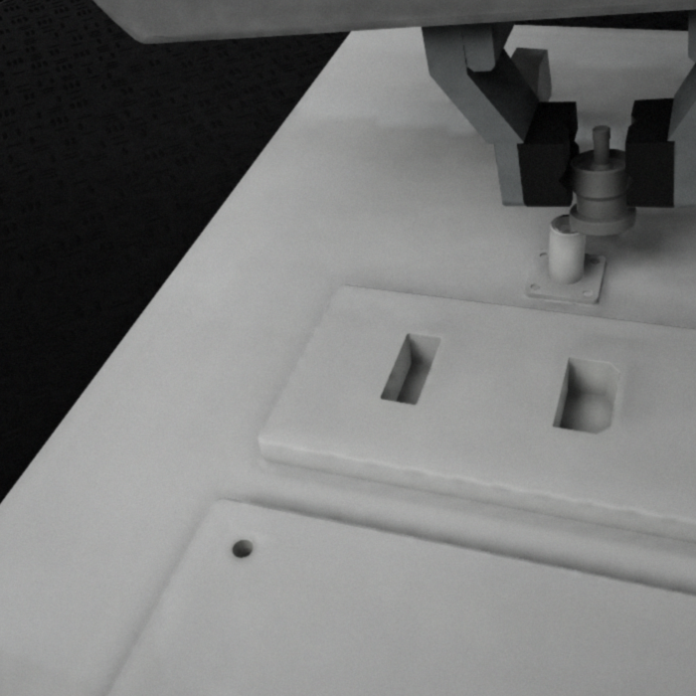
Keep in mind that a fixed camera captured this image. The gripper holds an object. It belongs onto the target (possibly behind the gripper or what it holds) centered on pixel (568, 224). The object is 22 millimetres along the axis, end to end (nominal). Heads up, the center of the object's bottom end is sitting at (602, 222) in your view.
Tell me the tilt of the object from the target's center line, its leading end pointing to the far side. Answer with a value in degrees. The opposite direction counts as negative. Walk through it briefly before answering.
If it were straight, the object would be seen about 54° from end-on
It's seen about 64° from end-on
Its top leans 64 - 54 = 10° to the far side, so its leading end points to the near side
Final answer: -10
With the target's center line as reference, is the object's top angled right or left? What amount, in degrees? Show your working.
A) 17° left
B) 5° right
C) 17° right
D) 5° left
Leading end at (602, 222)
20 mm back along its center line: (601, 137)
If it were straight, that would be at (609, 144)
The difference has a component of 7.9 px left
At about 4.87 px/mm, that's 7.9 / 4.87 = 1.6 mm
Its top leans asin(1.6 / 20) = 5° that way, so its leading end points right
Final answer: D
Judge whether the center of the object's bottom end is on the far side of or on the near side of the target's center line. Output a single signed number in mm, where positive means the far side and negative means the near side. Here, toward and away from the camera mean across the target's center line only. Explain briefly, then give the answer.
Leading end at (602, 222), target at (568, 224)
Gap along the axis ≈ 3.8 mm
Pushed straight on, it lands at (601, 236)
Its miss has a component of 11.1 px to the near side
Scale that way ≈ 2.59 px/mm
Offset = 11.1 / 2.59 = 4.3 mm
Final answer: -4.3
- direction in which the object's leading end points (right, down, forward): [0.14, 0.84, 0.52]
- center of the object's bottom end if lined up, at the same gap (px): (568, 210)
